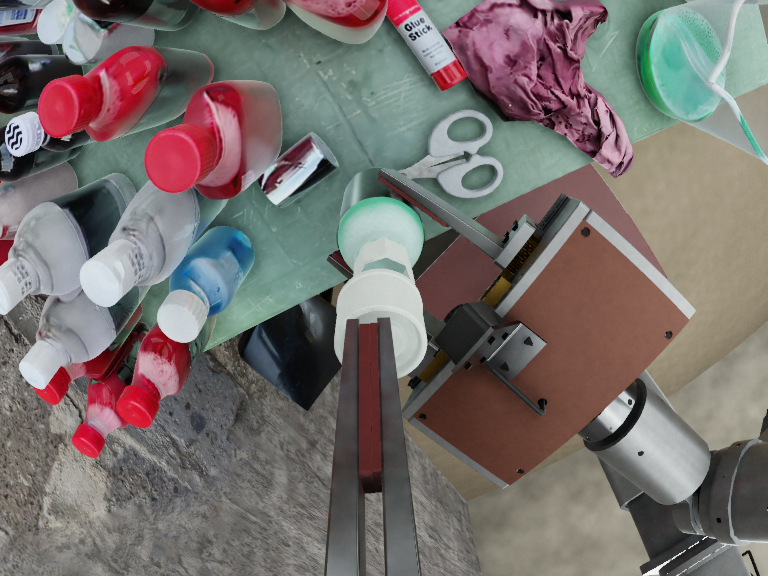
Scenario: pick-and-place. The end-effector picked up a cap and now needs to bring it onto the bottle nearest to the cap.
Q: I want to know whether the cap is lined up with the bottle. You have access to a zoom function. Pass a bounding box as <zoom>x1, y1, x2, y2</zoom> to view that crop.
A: <zoom>310, 190, 450, 330</zoom>
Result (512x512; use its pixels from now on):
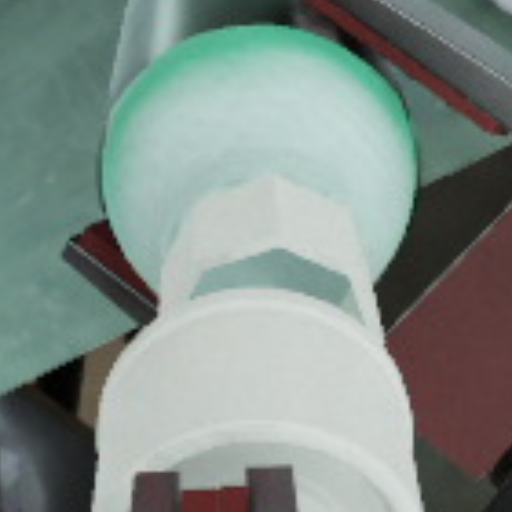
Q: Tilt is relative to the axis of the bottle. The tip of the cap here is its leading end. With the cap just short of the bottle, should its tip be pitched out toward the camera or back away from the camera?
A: Out toward the camera
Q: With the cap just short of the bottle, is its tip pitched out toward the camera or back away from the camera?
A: Back away from the camera
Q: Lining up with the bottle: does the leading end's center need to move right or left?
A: Right
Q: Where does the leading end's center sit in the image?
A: [254, 424]
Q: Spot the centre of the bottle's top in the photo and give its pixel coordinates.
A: [271, 337]
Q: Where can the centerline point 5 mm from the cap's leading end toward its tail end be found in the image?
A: [255, 449]
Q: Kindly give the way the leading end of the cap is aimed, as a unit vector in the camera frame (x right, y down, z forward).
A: [-0.02, -0.45, 0.89]
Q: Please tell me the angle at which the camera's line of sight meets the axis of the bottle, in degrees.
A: 30
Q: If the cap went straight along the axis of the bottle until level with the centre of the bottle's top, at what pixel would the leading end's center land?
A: [248, 323]
